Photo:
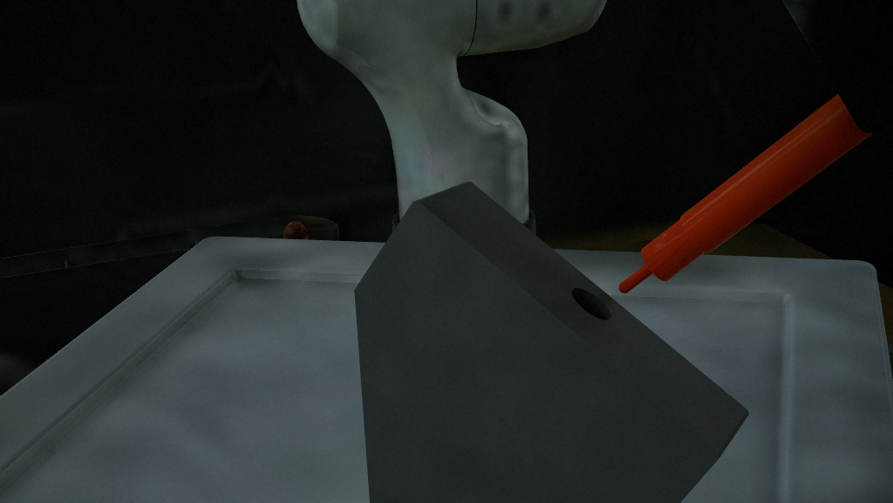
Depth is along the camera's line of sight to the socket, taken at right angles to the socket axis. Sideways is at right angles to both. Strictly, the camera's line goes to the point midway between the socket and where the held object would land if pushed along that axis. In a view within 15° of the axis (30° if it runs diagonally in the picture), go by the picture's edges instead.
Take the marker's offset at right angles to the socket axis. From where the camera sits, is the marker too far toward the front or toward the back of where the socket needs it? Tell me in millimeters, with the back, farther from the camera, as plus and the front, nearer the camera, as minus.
+9.6 mm
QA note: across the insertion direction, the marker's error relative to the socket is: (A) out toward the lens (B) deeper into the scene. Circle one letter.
B
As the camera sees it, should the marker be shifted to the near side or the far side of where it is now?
the near side
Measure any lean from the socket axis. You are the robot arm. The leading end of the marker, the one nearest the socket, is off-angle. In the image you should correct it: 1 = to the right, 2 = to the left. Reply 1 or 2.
1
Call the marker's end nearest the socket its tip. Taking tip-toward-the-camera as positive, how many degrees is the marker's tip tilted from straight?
-4.5 degrees
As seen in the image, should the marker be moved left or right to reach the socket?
Left
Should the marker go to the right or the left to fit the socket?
It should go to the left.
